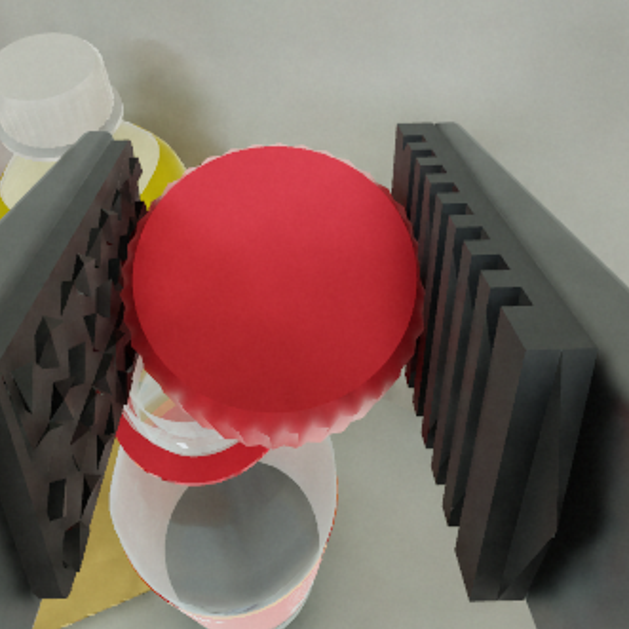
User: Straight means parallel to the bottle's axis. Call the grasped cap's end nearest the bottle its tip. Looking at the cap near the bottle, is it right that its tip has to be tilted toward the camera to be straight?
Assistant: Yes
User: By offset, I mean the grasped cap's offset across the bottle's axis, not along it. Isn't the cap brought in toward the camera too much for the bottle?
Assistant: Yes
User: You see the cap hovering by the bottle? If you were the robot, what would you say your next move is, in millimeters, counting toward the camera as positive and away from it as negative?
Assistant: -8 mm
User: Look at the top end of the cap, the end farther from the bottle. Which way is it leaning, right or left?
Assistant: Left
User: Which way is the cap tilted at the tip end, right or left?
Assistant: Right
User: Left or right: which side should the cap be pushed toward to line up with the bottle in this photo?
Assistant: left
